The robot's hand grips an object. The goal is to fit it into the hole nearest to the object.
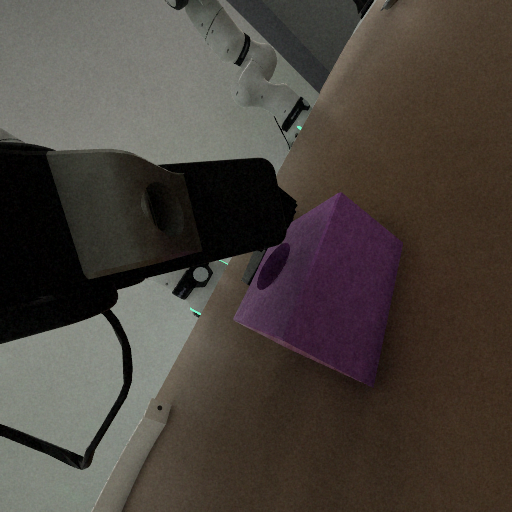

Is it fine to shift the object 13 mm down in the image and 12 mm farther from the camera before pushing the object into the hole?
Not yet. Swing the object's back end 4.8° farther from the camera, pivoting on its leading end. Then make that move, and push it straight in.

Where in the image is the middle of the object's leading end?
[277, 227]

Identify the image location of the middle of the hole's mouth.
[272, 265]

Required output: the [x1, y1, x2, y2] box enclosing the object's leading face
[259, 201, 299, 253]

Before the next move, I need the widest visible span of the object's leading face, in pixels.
62

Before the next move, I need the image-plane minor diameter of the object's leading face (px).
20

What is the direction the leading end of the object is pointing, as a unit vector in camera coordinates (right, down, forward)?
[0.80, 0.51, 0.32]

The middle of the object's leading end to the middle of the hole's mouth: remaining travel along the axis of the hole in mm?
10 mm

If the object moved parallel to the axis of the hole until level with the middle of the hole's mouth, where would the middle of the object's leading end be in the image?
[301, 243]
